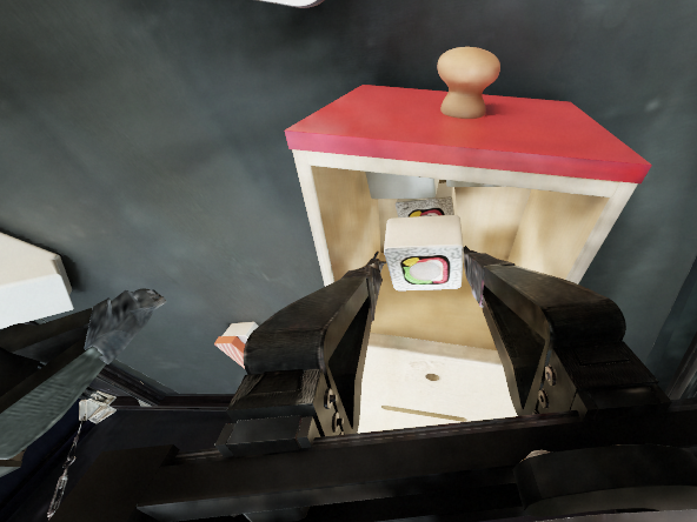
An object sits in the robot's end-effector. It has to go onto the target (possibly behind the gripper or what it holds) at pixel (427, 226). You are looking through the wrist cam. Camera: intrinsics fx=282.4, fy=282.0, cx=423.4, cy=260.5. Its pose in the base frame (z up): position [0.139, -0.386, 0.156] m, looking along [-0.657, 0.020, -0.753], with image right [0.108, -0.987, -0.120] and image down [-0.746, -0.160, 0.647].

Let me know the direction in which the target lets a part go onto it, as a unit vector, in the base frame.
[0.00, 0.00, -1.00]

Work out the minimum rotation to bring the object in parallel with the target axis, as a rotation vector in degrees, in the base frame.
[-8, 12, 0]

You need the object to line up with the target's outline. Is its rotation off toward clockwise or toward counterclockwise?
It's off toward clockwise.

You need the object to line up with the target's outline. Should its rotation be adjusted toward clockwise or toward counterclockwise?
It should be adjusted toward counterclockwise.

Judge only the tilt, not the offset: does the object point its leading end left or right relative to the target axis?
left

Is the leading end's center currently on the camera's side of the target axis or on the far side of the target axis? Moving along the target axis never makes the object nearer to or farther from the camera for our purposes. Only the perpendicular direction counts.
camera's side

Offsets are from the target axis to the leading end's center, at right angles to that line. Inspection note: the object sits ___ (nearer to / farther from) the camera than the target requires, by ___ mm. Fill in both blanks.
Nearer to, 10 mm

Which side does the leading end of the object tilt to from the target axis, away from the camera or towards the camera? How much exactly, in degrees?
towards, 12°

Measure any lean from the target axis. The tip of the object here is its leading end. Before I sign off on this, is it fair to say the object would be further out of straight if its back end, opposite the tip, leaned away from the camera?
Yes

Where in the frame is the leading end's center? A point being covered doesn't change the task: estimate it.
[425, 238]

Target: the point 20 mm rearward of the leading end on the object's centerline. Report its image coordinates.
[425, 268]

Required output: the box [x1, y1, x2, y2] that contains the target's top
[393, 197, 458, 250]

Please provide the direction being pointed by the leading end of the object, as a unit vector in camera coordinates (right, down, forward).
[0.00, -0.81, 0.59]

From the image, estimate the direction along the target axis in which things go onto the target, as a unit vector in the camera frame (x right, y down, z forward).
[0.12, -0.65, 0.75]

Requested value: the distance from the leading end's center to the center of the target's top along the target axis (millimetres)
27 mm

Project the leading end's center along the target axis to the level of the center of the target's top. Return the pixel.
[430, 213]

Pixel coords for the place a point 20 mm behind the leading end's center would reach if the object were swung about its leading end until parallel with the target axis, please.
[420, 262]

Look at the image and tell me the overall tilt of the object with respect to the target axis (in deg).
15°
